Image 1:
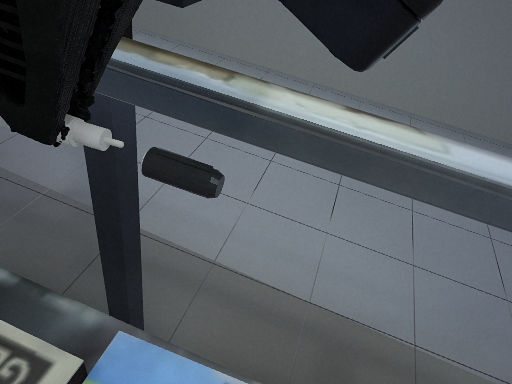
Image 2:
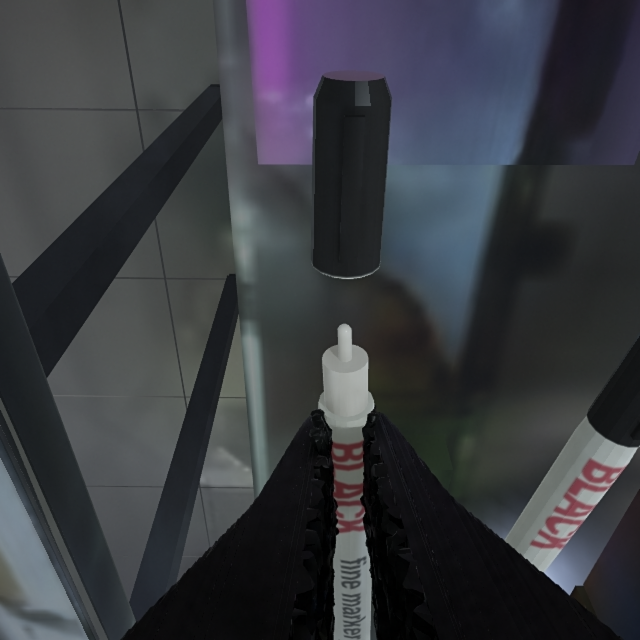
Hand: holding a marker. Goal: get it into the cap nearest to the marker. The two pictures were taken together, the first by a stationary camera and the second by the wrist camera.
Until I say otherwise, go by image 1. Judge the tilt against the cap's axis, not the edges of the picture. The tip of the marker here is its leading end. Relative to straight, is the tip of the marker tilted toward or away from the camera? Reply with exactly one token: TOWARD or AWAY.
AWAY

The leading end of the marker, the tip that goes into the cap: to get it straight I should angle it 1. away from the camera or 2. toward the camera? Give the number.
2

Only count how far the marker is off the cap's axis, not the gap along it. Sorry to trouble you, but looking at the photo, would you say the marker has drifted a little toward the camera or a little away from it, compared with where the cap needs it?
toward

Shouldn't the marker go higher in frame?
No

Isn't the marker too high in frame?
Yes

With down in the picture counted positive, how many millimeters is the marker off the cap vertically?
-2.0 mm

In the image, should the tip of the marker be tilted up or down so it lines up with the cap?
down
